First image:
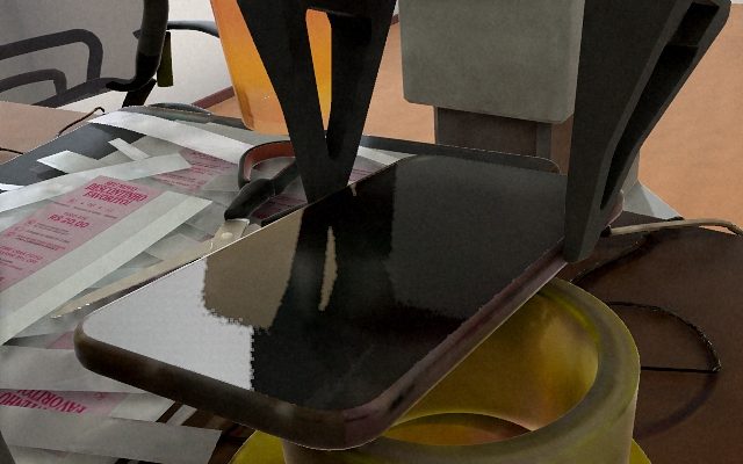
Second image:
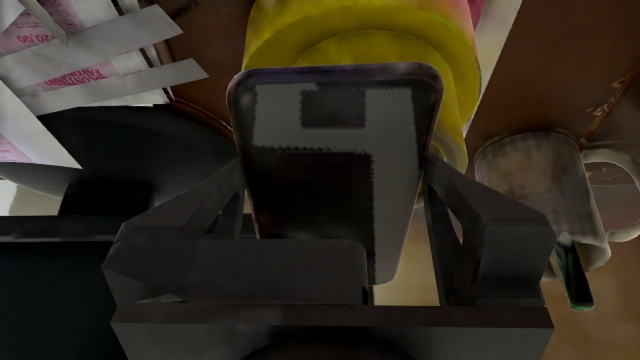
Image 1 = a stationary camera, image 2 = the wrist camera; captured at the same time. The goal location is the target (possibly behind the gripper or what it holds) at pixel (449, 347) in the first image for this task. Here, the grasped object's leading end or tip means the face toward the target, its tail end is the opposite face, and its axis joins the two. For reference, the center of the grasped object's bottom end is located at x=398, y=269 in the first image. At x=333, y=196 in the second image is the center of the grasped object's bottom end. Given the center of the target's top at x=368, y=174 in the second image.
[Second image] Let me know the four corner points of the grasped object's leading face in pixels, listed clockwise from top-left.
x=222, y=59, x=446, y=58, x=397, y=276, x=268, y=275
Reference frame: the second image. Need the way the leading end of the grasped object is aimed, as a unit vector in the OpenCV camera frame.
[0.02, -0.78, 0.62]
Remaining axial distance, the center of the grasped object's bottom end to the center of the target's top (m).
0.0162 m
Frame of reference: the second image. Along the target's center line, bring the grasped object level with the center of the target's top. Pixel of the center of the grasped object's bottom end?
x=333, y=167
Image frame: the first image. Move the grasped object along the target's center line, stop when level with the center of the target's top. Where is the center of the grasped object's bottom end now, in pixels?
x=402, y=320
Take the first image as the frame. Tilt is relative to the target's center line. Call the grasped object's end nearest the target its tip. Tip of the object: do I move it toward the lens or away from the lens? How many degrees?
Away from the lens, 6°
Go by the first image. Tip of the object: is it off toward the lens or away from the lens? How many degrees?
Toward the lens, 6°
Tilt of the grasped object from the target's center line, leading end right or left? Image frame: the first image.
left
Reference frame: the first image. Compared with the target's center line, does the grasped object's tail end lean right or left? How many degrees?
right, 4 degrees
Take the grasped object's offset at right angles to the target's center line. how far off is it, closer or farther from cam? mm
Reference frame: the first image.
farther, 13.5 mm
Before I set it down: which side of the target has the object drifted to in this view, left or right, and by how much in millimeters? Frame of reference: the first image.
Left, 12.3 millimeters
